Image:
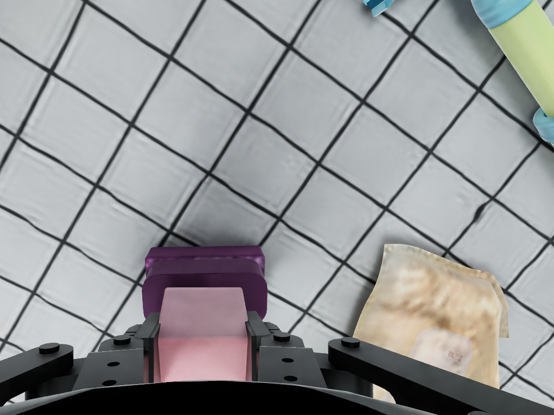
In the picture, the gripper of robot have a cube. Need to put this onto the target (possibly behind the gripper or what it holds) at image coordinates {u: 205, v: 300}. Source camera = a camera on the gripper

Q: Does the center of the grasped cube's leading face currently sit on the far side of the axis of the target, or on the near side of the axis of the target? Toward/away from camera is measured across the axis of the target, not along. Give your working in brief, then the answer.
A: Leading end at (203, 317), target at (205, 300)
Gap along the axis ≈ 12.9 mm
Pushed straight on, it lands at (204, 304)
Its miss has a component of 3.1 px to the far side
Scale that way ≈ 1.92 px/mm
Offset = 3.1 / 1.92 = 1.6 mm
Answer: Far side
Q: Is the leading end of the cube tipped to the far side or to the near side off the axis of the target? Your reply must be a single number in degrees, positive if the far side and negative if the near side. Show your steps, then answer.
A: If it were straight, the cube would be seen about 29° from end-on
It's seen about 37° from end-on
Its tail end leans 37 - 29 = 8° to the far side, so its leading end points to the near side
Answer: -8
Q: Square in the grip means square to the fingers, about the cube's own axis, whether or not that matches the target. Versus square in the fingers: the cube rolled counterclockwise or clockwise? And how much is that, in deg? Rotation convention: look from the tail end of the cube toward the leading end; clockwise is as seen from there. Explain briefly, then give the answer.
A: Across its leading end, its midline runs from (166, 317) to (240, 317)
Square in the fingers, that would run from (166, 318) to (240, 316)
So it's rolled about 1° clockwise
Answer: Clockwise, 1°
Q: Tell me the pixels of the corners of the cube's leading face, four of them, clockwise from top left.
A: (164, 286), (242, 286), (239, 345), (167, 346)
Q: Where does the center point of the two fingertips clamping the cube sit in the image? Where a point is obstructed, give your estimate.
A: (203, 341)
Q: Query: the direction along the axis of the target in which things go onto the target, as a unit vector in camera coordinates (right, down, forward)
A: [-0.03, -0.24, 0.97]
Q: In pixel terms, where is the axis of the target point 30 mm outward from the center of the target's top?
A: (204, 335)
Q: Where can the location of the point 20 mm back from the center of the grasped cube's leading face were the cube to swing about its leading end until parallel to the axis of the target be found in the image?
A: (202, 343)
